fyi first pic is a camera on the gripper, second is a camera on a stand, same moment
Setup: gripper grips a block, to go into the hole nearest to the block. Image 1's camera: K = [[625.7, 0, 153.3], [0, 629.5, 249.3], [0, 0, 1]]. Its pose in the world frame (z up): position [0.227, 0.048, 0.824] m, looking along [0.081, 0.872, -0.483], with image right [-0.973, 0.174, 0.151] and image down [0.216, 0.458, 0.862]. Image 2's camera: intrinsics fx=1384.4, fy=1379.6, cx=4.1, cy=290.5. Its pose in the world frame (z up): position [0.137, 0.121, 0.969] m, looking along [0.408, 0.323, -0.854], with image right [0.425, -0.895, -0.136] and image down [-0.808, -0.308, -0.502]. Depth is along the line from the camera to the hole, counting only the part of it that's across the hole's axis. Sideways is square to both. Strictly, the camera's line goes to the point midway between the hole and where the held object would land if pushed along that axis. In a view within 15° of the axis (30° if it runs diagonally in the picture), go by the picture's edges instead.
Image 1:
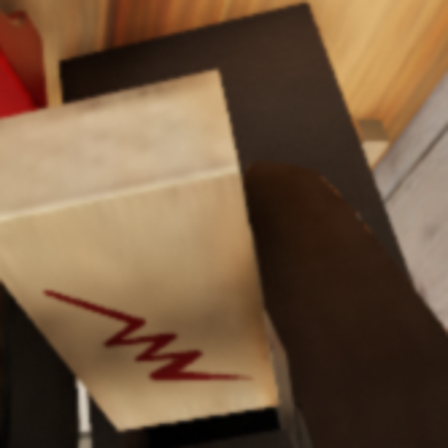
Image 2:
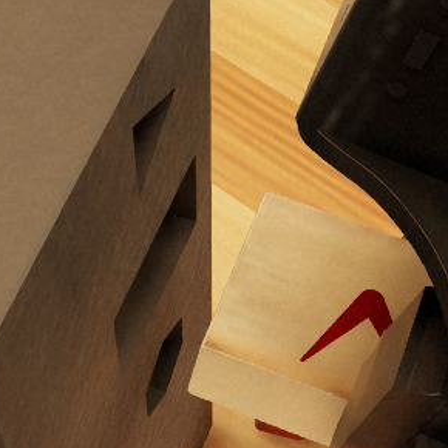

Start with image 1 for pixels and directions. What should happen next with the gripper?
Swing the block's rear end 7 degrees to the near side, pivoting on its leading end. Then guide it straight in.
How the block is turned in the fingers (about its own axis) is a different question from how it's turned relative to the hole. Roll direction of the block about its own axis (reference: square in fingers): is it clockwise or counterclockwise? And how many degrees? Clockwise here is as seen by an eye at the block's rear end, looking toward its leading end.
clockwise, 2 degrees
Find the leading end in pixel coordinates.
[193, 379]
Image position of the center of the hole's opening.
[198, 394]
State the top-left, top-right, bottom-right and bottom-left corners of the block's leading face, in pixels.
[115, 353], [263, 327], [279, 407], [119, 432]
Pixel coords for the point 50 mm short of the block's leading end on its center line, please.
[123, 208]
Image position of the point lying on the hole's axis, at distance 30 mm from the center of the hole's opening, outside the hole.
[176, 343]
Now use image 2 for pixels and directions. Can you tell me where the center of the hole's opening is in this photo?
[158, 268]
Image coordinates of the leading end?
[224, 290]
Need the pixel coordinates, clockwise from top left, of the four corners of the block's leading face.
[263, 188], [247, 244], [185, 392], [197, 343]
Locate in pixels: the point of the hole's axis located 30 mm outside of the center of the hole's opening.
[354, 331]
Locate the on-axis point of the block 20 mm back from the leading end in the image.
[356, 339]
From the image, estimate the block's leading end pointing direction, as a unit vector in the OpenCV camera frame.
[-0.91, -0.35, 0.21]
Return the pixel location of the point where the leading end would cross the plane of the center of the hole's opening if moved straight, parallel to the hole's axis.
[157, 269]
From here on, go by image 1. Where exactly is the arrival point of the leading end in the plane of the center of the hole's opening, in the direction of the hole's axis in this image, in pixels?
[199, 394]
